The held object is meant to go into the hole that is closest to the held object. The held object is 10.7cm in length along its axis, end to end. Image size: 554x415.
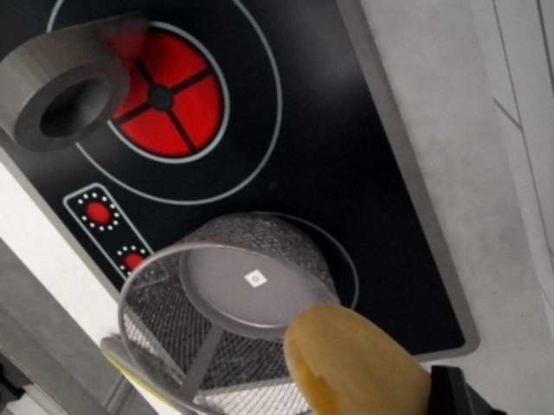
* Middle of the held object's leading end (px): [296, 317]
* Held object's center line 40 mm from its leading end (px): [384, 402]
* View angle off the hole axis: 62°
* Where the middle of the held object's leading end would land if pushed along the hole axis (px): [85, 80]
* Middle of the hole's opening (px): [77, 109]
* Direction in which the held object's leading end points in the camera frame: [-0.72, -0.69, 0.00]
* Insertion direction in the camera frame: [-0.67, -0.74, 0.04]

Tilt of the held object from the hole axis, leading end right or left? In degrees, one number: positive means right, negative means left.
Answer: -5

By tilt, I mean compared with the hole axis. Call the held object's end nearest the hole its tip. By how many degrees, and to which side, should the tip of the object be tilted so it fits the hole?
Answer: 5° to the right

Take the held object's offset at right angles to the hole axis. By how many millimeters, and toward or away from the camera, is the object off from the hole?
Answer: 11.6 mm toward the camera.

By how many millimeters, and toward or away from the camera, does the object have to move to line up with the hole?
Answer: 11.6 mm away from the camera.

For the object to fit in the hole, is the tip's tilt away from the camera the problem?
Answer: No

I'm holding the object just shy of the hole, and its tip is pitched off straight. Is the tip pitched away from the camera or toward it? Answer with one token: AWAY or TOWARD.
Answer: TOWARD
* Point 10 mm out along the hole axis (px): [95, 129]
